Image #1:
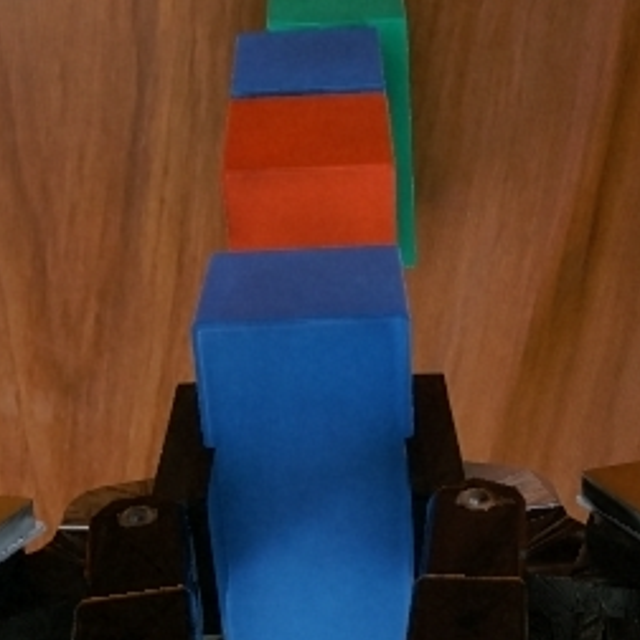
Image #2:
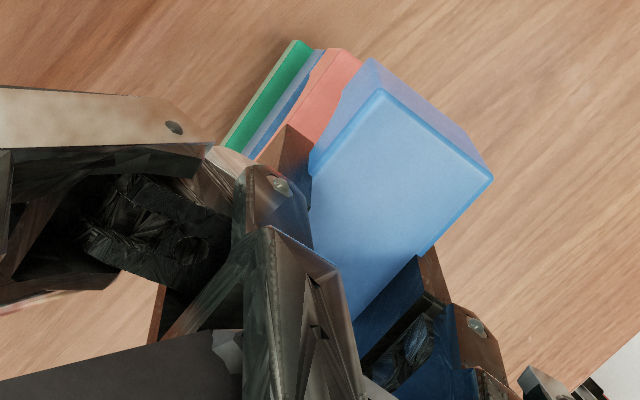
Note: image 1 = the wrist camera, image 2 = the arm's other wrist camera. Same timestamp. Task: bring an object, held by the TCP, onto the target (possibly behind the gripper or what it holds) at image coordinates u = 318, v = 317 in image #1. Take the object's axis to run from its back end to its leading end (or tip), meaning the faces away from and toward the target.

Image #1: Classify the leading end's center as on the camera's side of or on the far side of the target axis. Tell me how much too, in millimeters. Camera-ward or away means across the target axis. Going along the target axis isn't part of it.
0.2 mm to the camera's side
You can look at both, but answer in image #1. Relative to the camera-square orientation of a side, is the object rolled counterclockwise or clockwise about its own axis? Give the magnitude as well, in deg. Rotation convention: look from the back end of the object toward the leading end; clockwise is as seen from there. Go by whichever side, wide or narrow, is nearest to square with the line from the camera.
4° counterclockwise
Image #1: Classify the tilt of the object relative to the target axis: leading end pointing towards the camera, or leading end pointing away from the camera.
away
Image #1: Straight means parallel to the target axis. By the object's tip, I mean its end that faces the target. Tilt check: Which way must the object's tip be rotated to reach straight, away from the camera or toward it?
The tip must be rotated 12° toward the camera.
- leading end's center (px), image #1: (315, 422)
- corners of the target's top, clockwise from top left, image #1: (217, 171), (396, 163), (403, 440), (252, 448)
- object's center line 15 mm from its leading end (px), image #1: (315, 467)
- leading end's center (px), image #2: (336, 192)
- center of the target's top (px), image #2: (319, 167)
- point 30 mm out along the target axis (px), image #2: (334, 190)
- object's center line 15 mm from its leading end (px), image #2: (336, 218)
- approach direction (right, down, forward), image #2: [-0.12, -0.23, 0.97]
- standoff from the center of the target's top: 29.9 mm
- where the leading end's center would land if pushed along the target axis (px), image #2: (320, 169)
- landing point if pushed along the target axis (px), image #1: (315, 316)
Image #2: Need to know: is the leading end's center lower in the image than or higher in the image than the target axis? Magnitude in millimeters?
0.6 mm lower
